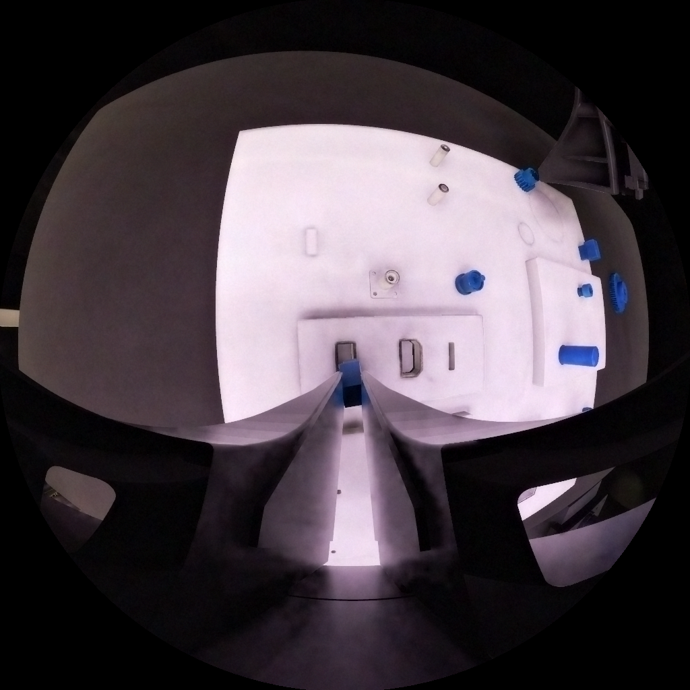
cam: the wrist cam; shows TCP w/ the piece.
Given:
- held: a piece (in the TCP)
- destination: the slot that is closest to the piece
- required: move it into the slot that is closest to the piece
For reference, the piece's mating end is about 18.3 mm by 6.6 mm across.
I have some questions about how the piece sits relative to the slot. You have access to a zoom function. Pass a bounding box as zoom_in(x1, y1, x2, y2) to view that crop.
zoom_in(300, 320, 400, 420)
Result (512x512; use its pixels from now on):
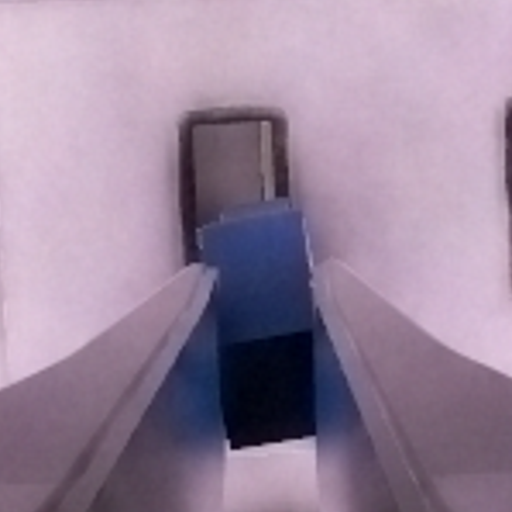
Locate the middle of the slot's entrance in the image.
(236, 219)
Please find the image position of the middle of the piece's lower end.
(270, 286)
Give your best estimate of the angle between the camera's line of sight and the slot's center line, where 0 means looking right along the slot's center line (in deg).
8.9 deg
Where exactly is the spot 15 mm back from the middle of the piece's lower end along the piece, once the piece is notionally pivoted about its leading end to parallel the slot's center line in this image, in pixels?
(295, 310)
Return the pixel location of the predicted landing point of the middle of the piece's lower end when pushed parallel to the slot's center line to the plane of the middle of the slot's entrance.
(265, 281)
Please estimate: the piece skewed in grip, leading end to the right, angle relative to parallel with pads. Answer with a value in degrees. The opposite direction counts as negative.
-0.6
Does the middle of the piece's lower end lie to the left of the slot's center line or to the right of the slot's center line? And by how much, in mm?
Right, 3.1 mm
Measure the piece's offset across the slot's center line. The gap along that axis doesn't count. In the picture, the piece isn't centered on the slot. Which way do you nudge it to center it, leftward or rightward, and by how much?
Leftward, 3.1 mm
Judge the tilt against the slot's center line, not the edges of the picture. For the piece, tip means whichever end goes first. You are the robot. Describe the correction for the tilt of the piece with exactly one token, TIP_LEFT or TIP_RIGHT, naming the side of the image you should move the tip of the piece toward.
TIP_LEFT
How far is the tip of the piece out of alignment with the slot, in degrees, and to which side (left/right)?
8.1 degrees, right
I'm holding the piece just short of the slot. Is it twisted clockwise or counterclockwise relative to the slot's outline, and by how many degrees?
Counterclockwise, 8.6 degrees.
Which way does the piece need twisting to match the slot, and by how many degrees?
Clockwise, 8.6°
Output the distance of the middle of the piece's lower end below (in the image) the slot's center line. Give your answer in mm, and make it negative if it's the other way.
6.6
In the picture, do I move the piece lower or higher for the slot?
Move it higher in the picture.
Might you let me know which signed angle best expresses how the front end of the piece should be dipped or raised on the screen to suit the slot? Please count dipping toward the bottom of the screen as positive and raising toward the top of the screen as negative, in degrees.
+11.0°
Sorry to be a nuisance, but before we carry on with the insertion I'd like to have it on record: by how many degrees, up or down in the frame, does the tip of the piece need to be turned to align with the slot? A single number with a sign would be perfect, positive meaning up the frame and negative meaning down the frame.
-11.0°
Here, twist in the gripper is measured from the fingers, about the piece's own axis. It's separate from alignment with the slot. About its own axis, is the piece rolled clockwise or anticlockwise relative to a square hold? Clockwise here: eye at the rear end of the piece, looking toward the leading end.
Anticlockwise
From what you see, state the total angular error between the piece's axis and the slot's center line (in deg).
13.7 deg
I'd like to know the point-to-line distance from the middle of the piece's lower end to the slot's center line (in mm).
7.3 mm
